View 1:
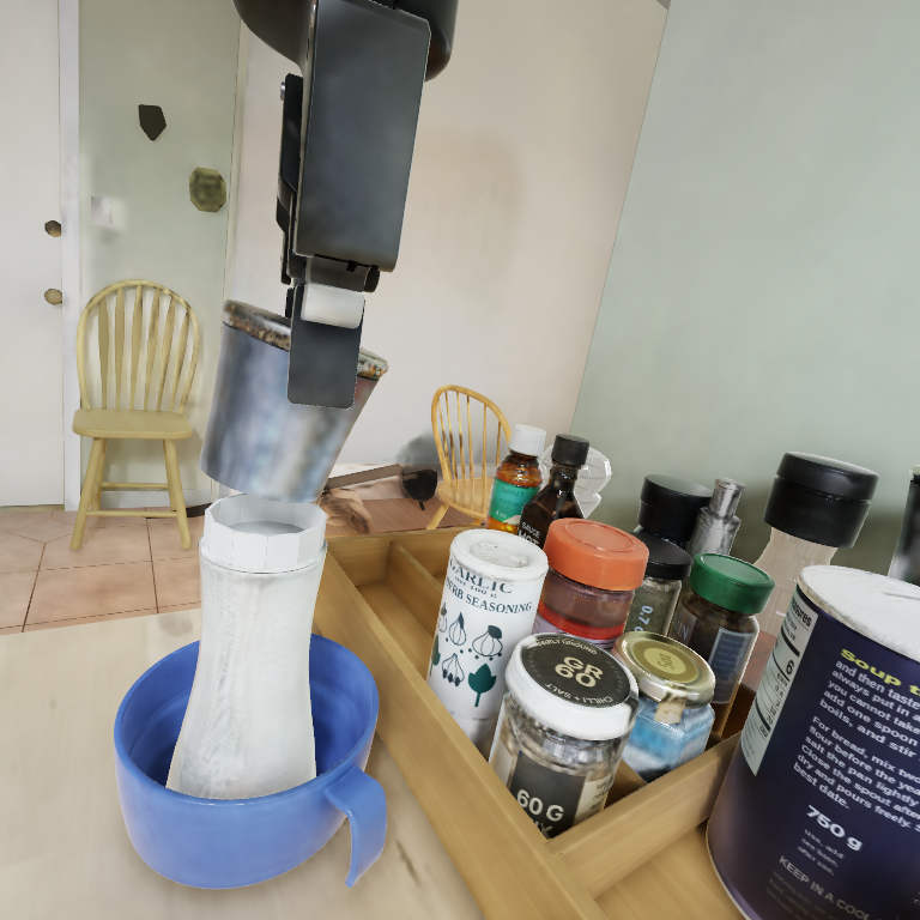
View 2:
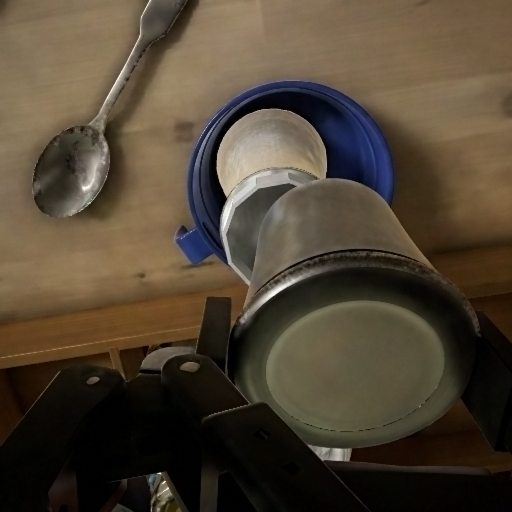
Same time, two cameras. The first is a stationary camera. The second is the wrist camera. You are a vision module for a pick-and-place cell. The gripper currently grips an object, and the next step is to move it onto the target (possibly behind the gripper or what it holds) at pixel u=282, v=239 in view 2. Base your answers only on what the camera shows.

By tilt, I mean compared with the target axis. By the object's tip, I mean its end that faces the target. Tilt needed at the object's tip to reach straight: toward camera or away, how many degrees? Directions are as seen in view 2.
Away, 11.9°
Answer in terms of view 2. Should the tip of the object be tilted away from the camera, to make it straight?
Yes
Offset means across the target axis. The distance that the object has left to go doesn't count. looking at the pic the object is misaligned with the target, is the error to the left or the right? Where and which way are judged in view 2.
to the right
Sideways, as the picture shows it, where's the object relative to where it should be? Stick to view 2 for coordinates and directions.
Too far right
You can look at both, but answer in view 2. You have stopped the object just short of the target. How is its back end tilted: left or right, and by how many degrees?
Left, 3.4°
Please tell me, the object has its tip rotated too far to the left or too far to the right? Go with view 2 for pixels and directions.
Too far to the right.
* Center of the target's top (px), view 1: (268, 512)
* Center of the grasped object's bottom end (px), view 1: (262, 478)
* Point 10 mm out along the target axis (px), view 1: (270, 488)
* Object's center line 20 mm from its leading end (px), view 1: (277, 432)
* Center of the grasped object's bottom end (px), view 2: (327, 241)
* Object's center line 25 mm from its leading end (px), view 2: (336, 283)
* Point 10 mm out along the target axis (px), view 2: (284, 248)
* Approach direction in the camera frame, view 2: [0.00, -0.34, 0.94]
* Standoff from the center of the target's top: 8.9 mm
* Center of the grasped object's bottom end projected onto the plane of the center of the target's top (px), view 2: (324, 233)
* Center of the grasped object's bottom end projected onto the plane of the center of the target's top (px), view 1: (260, 498)
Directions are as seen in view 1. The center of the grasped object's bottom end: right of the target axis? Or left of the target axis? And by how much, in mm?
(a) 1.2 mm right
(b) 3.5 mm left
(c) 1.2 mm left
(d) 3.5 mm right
b
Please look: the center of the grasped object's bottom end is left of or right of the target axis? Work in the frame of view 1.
Left
